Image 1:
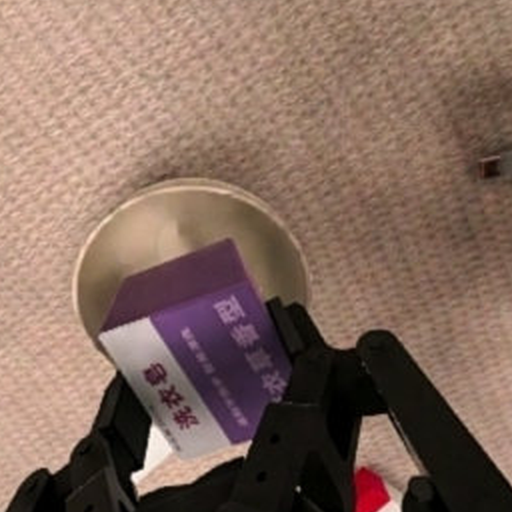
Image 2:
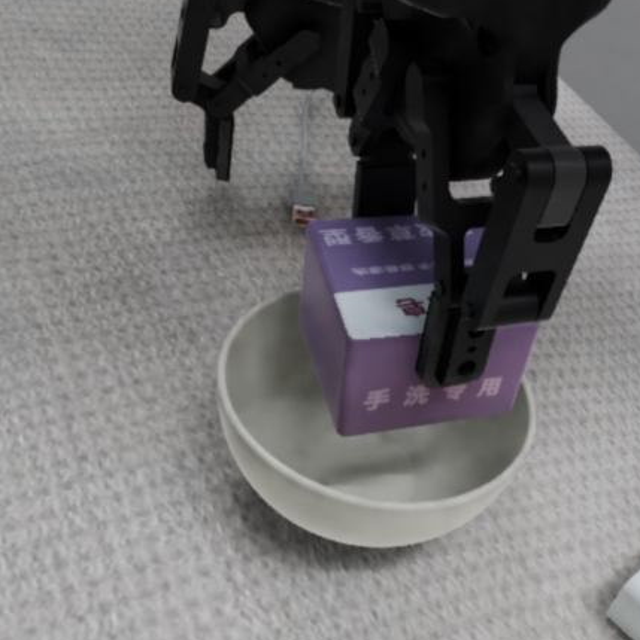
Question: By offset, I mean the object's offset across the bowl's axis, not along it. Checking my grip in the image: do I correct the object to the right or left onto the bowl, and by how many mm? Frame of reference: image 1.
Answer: Left, 7.5 mm
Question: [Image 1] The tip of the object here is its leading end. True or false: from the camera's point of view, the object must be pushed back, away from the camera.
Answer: False
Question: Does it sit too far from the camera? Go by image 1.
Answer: Yes.
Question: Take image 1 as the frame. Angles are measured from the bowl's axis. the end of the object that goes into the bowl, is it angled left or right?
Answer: right
